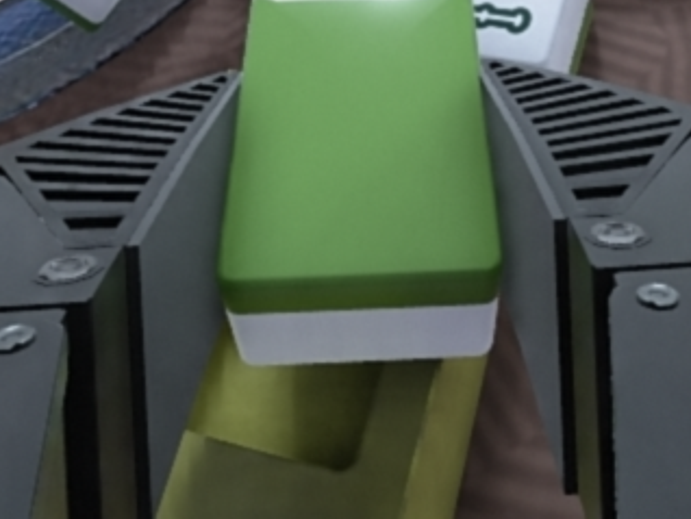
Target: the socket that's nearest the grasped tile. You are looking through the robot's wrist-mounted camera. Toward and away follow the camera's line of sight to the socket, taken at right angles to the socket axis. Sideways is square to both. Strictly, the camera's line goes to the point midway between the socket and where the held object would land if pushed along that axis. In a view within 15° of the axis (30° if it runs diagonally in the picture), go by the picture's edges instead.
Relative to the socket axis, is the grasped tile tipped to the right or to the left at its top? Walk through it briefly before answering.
Lower end at (367, 203)
20 mm back along its center line: (362, 130)
If it were straight, that would be at (334, 133)
The difference has a component of 25.5 px to the right
At about 6.96 px/mm, that's 25.5 / 6.96 = 3.7 mm
Its top leans asin(3.7 / 20) = 11° that way, so its lower end points to the left
=> right
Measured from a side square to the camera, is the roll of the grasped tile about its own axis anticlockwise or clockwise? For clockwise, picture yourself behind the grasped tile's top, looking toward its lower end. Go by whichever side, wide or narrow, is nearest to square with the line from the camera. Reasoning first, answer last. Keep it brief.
Across its lower end, its midline runs from (256, 207) to (477, 199)
Square to the camera, that would run from (255, 214) to (477, 192)
So it's rolled about 4° clockwise
=> clockwise
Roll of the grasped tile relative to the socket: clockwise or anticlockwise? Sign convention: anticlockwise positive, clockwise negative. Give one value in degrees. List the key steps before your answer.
Across its lower end, its midline runs from (256, 207) to (477, 199)
Matched to the socket, that would run from (265, 175) to (475, 231)
So it's rolled about 18° anticlockwise
=> 18
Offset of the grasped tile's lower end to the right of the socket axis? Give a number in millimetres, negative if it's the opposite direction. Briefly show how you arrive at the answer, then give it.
Lower end at (367, 203), socket at (298, 273)
Gap along the axis ≈ 7.0 mm
Pushed straight in, it lands at (377, 224)
Its miss has a component of 93.1 px to the right
Scale that way ≈ 6.34 px/mm
Offset = 93.1 / 6.34 = 14.7 mm
=> 14.7
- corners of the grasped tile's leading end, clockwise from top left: (269, 82), (465, 75), (493, 358), (239, 369)
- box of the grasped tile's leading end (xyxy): [239, 75, 493, 369]
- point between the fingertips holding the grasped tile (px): (363, 149)
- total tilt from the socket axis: 12°
